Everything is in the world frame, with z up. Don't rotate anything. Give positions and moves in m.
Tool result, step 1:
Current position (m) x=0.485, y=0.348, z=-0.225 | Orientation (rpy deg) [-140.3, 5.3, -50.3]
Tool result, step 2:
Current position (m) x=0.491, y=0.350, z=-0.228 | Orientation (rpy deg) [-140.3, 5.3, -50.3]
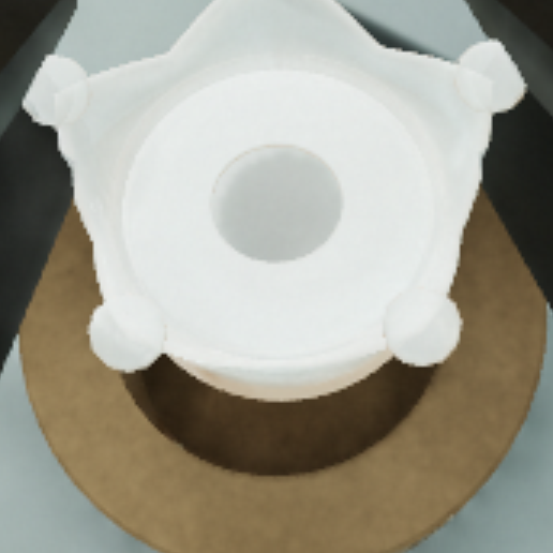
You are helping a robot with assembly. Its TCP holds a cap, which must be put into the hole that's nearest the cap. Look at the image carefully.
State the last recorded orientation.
[-140.3, 5.3, -50.3]
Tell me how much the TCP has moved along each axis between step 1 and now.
x=0.006, y=0.002, z=-0.003
